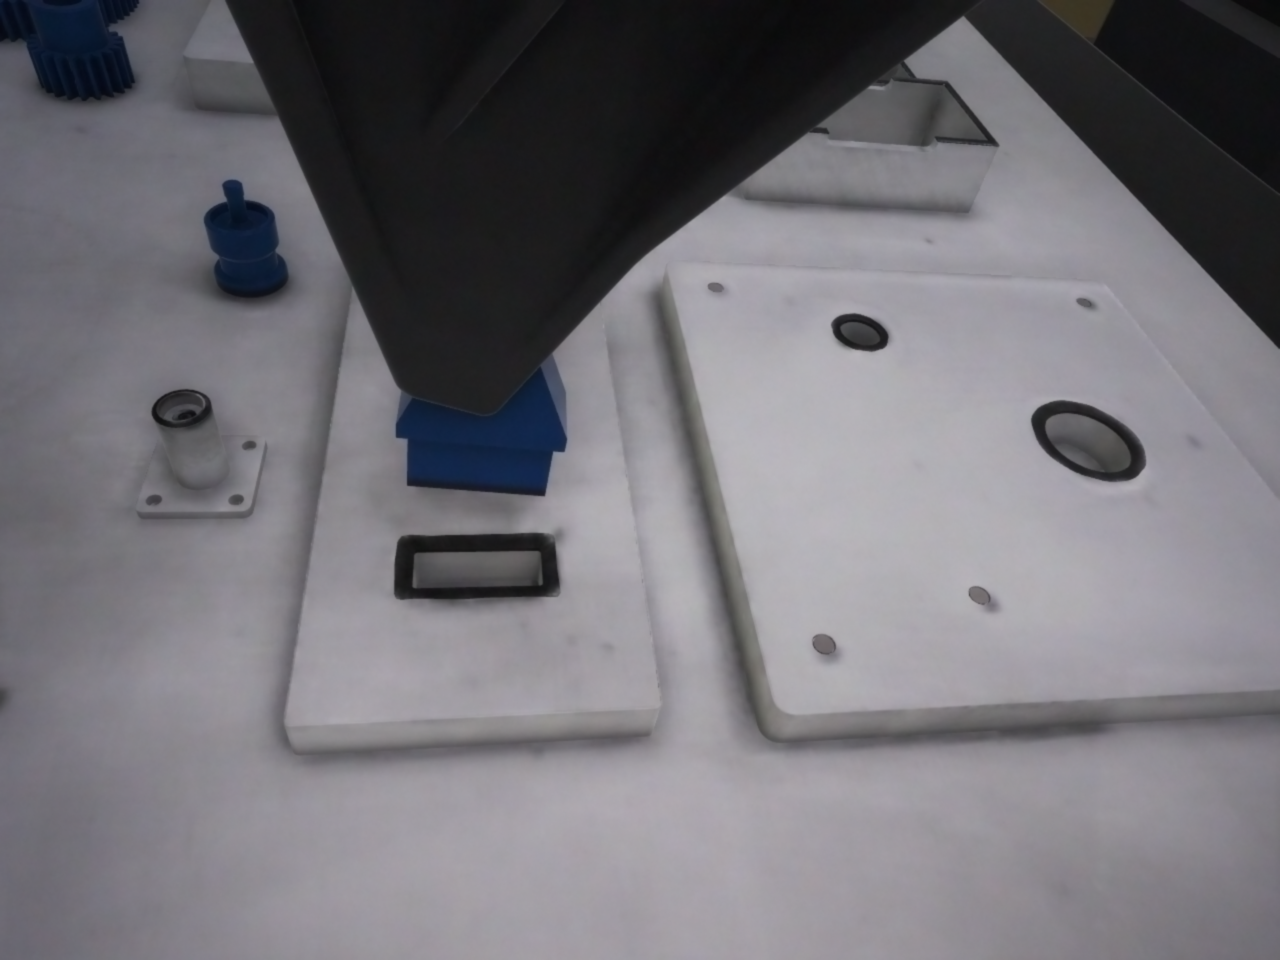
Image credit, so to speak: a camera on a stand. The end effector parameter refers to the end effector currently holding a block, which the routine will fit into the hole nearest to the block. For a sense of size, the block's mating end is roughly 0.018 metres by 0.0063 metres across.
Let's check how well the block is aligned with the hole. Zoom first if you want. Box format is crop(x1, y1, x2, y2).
crop(350, 360, 610, 620)
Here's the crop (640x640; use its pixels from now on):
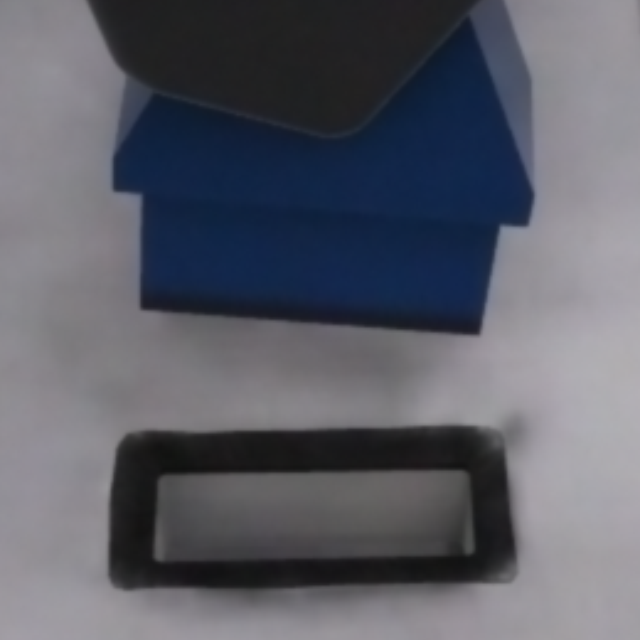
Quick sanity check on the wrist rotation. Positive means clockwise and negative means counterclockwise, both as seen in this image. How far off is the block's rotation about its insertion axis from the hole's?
3°
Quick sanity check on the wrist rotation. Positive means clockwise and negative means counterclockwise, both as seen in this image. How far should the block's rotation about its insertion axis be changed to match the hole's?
-3°
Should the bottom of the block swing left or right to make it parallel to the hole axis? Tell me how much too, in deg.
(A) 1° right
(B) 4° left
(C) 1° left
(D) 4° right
D
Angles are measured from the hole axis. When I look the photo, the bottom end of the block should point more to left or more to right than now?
right
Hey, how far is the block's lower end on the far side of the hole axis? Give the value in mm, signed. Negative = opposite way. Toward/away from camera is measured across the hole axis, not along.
0.5
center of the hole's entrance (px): (316, 510)
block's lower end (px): (315, 280)
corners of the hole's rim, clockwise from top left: (158, 466), (470, 461), (476, 555), (152, 563)
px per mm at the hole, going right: 16.6
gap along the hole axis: 20.3 mm
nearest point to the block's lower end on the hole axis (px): (316, 287)
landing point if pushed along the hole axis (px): (315, 504)
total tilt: 4°
